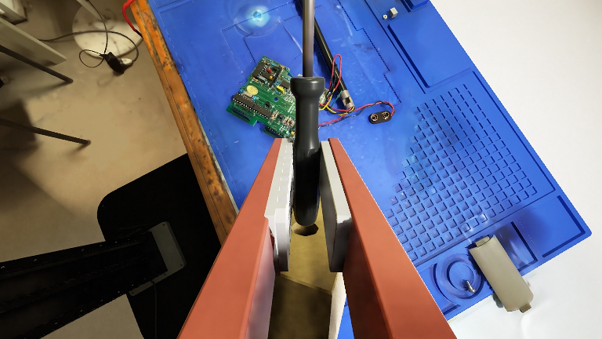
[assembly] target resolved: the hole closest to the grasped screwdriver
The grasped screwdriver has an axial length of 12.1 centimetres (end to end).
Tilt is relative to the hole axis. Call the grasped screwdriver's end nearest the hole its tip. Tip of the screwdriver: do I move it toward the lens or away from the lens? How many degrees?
Toward the lens, 14°
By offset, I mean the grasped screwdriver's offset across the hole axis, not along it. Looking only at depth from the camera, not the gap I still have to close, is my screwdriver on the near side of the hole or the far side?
It's on the near side.
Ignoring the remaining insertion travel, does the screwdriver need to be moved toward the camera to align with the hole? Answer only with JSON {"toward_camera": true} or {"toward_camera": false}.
{"toward_camera": false}
